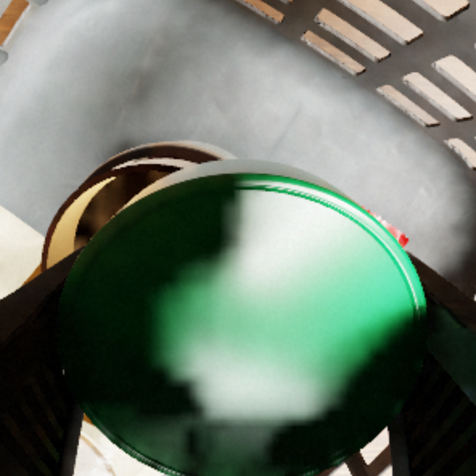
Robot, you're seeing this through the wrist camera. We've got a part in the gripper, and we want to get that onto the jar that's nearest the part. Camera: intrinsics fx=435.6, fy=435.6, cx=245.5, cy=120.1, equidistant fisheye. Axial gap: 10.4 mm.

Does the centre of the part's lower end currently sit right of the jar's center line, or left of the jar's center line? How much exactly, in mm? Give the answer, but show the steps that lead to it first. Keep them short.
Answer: Leading end at (241,314), jar at (155,287)
Gap along the axis ≈ 10.4 mm
Pushed straight on, it lands at (240,296)
Its miss has a component of 85.6 px right
Scale that way ≈ 4.27 px/mm
Offset = 85.6 / 4.27 = 20.0 mm
Answer: right, 20.0 mm

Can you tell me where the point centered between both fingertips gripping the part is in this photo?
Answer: (241,277)

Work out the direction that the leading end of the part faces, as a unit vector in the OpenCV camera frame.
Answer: [-0.03, 0.00, 1.00]

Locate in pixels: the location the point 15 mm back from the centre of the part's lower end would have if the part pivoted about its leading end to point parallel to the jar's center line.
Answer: (243,347)
